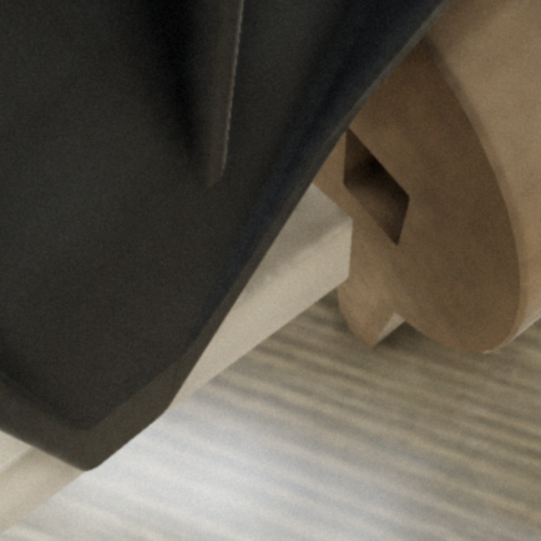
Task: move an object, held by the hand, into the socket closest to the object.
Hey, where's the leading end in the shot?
(324, 226)
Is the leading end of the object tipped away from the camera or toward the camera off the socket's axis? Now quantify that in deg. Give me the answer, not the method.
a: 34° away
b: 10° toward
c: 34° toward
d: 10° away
d
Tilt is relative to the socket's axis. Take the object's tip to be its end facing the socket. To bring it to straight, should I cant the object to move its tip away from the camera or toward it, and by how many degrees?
Tip toward the camera, 10°
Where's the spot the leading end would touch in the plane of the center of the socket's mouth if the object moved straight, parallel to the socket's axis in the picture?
(370, 188)
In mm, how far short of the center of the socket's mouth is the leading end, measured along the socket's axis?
7.6 mm
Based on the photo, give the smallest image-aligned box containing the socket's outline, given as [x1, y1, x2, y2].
[343, 124, 410, 247]
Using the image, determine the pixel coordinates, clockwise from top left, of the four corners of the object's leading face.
(297, 167), (354, 218), (349, 279), (299, 232)
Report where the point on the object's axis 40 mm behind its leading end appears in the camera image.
(58, 414)
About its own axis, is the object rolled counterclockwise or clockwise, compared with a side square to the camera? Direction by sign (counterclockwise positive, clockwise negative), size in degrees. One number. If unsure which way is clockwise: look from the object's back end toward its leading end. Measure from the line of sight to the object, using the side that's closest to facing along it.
35
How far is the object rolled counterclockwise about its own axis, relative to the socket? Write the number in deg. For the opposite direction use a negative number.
11
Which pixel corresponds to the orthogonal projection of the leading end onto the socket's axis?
(327, 227)
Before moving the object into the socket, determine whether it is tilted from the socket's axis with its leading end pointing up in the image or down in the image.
down
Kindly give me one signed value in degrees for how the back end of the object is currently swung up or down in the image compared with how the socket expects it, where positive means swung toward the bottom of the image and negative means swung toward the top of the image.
-3°
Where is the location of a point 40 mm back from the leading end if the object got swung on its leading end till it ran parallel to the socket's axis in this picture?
(76, 425)
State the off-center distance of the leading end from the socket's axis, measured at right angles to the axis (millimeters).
0.7 mm
